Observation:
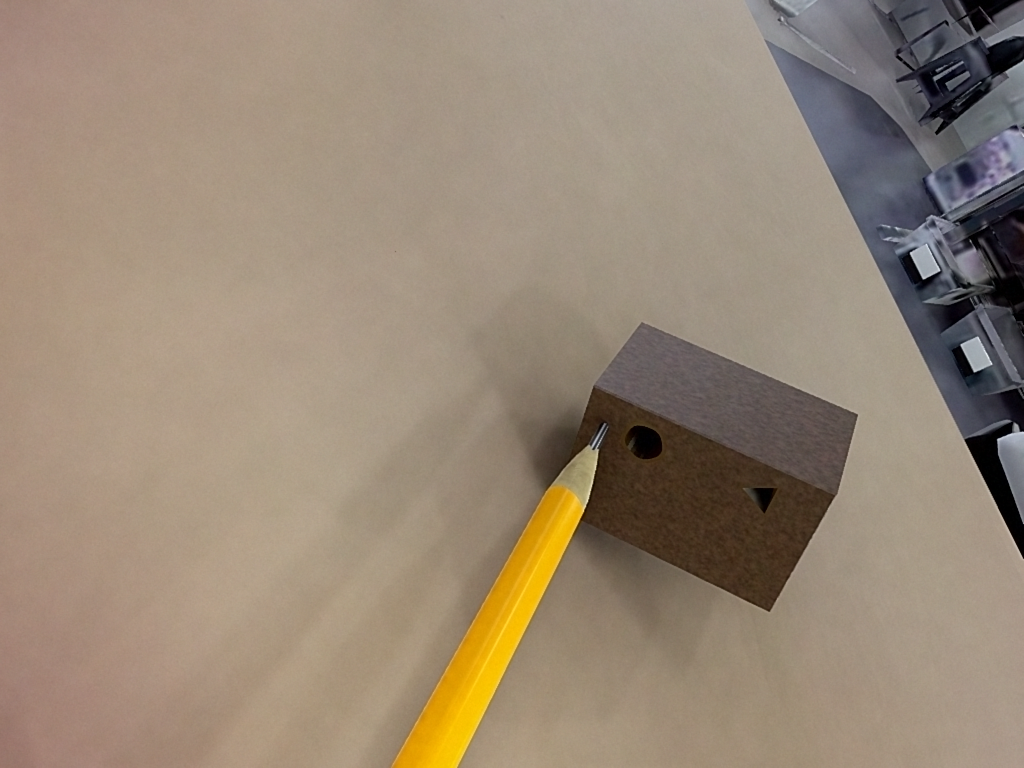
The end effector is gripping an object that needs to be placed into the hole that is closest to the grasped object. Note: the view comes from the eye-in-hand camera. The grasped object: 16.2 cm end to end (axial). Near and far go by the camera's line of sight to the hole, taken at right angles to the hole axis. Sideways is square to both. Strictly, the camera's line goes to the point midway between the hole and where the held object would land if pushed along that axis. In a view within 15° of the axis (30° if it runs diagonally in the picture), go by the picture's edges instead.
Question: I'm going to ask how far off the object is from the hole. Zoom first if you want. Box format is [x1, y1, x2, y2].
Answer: [500, 320, 670, 490]
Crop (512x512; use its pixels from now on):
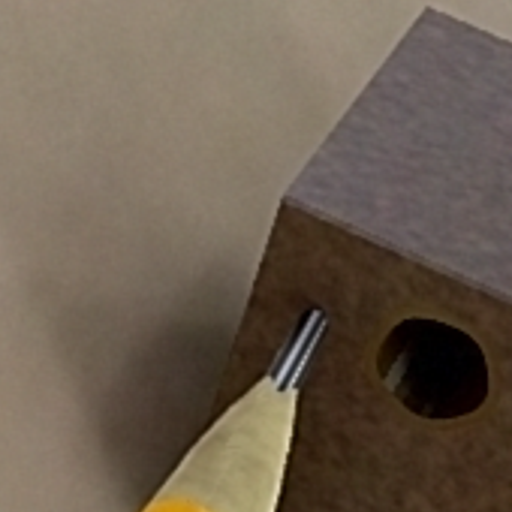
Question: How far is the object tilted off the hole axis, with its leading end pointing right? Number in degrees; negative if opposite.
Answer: -4
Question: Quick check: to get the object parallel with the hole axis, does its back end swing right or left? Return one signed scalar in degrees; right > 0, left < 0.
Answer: -4
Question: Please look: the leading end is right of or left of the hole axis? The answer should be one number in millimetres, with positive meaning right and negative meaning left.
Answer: -7.8
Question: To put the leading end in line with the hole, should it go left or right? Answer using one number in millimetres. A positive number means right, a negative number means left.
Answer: 7.8
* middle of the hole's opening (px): (432,369)
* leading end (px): (318,313)
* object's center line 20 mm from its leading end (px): (222,496)
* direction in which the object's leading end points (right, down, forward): [0.36, -0.49, 0.80]
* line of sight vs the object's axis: 36 degrees
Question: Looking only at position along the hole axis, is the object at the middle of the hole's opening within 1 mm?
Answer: yes
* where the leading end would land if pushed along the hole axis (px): (321,310)
